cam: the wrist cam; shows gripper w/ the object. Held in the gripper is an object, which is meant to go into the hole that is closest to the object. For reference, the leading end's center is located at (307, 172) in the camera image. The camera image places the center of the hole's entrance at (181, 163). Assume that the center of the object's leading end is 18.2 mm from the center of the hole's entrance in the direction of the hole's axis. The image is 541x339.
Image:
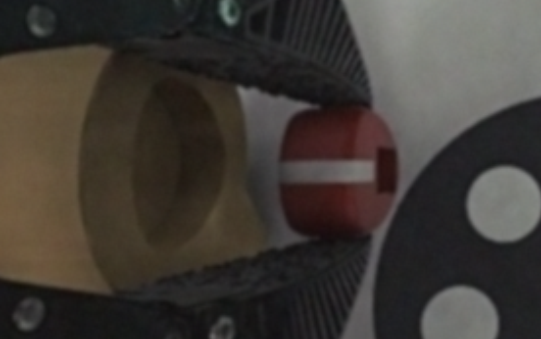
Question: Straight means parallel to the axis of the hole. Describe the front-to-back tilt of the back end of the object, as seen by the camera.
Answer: Leaning toward the camera
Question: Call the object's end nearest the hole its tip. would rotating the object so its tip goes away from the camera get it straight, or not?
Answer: no
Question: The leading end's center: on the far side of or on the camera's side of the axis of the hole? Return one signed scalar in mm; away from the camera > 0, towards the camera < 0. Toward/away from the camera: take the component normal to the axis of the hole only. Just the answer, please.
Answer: 25
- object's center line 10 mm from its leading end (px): (345, 171)
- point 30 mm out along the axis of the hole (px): (318, 164)
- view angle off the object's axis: 63.2 deg
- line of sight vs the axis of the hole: 61.8 deg
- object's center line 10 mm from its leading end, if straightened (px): (347, 172)
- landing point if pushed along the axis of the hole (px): (234, 172)
